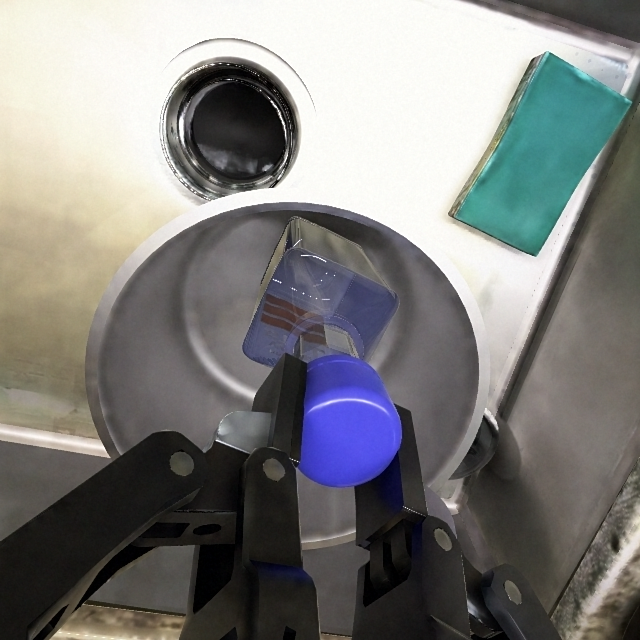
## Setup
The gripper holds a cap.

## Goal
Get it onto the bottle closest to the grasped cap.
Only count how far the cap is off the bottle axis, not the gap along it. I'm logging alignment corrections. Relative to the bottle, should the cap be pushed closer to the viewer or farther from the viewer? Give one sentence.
It should be pushed farther from the viewer.

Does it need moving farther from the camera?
Yes.

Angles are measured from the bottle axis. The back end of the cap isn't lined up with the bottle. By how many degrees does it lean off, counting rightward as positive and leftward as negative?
+4°

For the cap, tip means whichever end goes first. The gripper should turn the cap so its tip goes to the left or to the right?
So the tip goes to the right.

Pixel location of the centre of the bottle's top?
(327, 377)

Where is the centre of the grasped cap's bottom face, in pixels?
(334, 401)

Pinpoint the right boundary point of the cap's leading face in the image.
(384, 392)

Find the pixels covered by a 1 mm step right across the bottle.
2.8

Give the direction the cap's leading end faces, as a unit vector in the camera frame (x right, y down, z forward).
[-0.11, -0.32, 0.94]

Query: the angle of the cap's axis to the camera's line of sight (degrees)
31

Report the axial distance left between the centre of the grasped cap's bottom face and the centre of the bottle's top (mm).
23

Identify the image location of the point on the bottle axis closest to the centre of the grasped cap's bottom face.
(332, 410)

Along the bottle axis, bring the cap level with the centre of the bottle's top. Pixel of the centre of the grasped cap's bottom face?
(329, 369)

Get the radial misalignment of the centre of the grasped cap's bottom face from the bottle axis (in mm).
3
